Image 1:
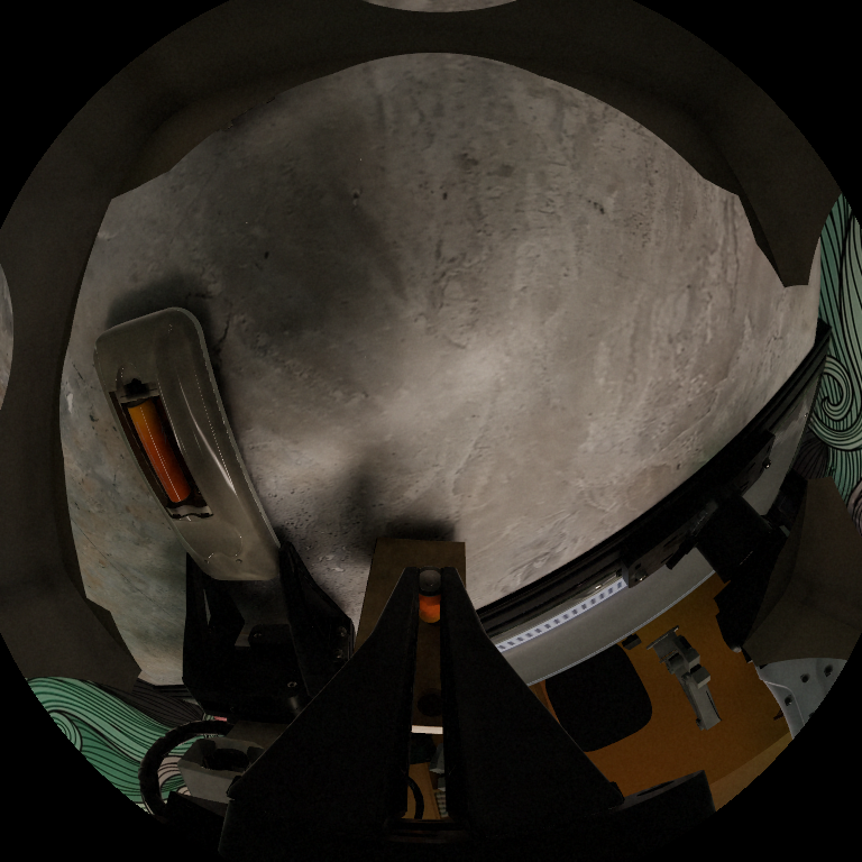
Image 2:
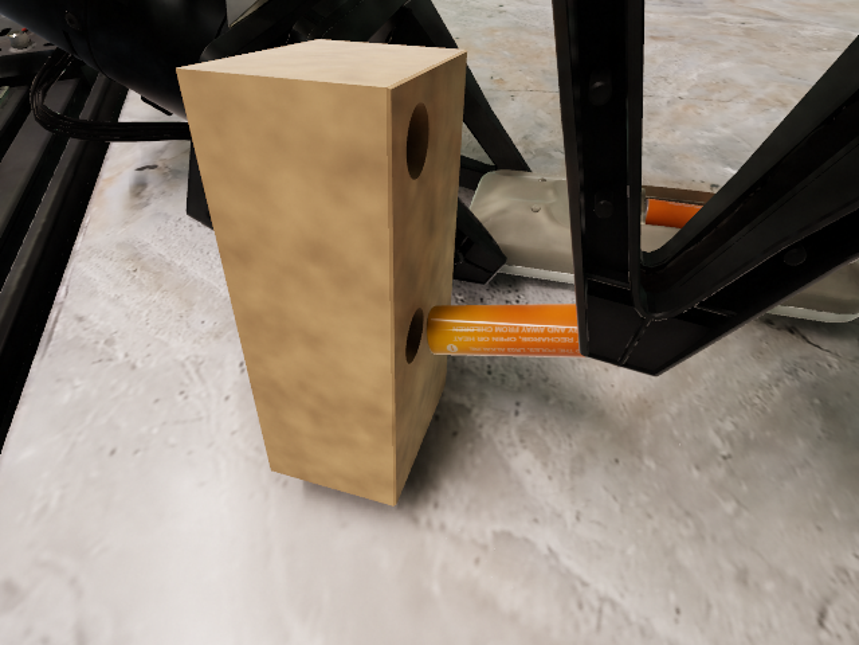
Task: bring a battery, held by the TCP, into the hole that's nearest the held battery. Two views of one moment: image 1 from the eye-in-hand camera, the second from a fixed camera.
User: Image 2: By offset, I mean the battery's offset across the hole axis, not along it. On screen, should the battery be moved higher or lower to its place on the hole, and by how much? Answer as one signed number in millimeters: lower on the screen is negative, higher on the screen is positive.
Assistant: -1.9 mm
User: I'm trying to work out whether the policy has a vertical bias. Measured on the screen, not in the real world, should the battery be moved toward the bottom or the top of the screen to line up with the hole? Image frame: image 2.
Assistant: Bottom
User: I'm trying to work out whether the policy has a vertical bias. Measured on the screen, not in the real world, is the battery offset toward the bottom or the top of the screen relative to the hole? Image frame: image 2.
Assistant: Top
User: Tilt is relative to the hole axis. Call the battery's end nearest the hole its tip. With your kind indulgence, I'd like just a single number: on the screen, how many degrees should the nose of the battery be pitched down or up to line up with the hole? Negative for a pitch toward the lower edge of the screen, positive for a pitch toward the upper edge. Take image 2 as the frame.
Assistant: +10°
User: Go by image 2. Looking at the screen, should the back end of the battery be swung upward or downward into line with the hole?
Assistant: downward
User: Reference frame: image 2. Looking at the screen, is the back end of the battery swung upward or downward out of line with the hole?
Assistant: upward
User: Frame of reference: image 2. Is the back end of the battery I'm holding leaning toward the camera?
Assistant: Yes.
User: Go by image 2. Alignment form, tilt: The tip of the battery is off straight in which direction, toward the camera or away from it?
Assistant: The tip is off straight by 8° away from the camera.
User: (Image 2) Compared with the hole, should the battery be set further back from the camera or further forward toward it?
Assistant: Further forward
